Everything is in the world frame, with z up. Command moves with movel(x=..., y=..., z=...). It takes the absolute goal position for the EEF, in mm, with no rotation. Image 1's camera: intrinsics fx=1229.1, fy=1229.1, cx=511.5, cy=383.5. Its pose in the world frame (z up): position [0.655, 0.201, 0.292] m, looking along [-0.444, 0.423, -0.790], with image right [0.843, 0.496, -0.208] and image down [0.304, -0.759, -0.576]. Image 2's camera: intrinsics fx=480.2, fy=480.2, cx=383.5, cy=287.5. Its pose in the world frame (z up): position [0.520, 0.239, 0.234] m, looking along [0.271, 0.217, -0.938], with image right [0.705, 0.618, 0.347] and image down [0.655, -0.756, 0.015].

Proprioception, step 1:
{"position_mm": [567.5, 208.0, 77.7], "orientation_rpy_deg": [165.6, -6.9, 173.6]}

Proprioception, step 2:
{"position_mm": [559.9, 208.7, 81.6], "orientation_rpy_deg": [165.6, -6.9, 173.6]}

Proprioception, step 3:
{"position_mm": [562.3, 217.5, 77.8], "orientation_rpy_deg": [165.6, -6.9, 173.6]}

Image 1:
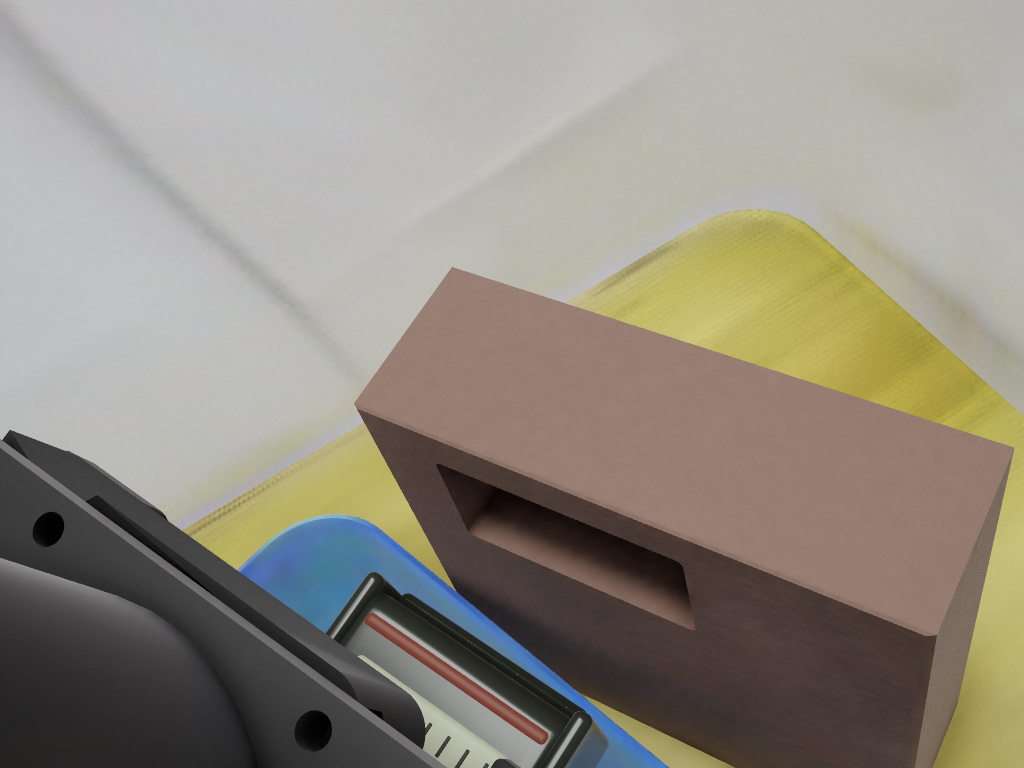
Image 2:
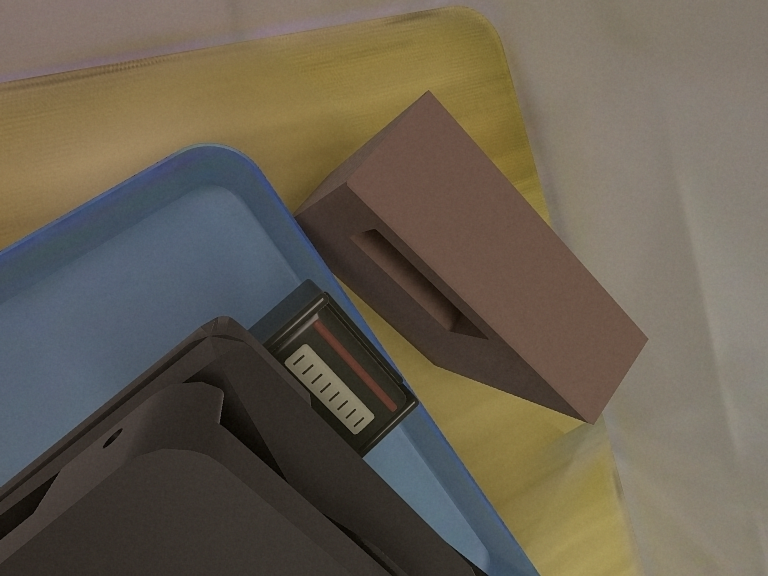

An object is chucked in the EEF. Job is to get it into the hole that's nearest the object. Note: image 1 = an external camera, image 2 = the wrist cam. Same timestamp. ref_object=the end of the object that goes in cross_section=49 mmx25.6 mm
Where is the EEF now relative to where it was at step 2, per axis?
[2.4, 8.8, -3.8]

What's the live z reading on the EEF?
77.8
